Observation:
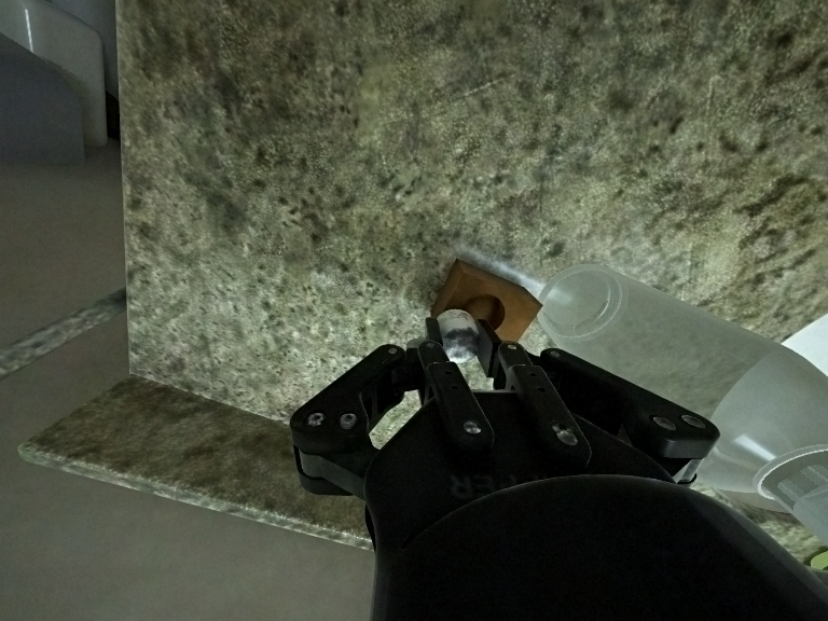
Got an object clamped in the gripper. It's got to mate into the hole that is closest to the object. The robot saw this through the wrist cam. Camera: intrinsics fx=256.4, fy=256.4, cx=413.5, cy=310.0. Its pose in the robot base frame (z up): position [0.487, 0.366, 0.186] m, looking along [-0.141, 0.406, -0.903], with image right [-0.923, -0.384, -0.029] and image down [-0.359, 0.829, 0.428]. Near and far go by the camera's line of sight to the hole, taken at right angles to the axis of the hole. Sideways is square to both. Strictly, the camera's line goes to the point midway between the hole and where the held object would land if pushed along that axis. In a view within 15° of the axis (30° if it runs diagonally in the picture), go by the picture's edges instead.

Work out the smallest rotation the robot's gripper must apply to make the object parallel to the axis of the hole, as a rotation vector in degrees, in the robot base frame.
[3, 4, 0]

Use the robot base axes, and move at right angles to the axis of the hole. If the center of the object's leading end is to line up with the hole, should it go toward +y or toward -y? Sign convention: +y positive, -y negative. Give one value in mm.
-14

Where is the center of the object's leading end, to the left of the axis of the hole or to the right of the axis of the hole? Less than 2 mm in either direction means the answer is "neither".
left

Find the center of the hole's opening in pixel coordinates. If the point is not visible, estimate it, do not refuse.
(481, 315)

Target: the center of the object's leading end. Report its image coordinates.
(453, 327)

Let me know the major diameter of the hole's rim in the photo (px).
48

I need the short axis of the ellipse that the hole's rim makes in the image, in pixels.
40

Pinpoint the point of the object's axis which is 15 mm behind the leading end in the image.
(457, 340)

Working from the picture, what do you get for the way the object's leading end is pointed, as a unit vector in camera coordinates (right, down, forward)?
[-0.01, -0.49, 0.87]

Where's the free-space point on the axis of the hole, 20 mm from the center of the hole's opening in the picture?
(488, 329)

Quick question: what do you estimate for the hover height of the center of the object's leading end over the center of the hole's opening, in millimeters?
4

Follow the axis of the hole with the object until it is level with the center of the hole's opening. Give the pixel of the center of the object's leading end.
(453, 324)
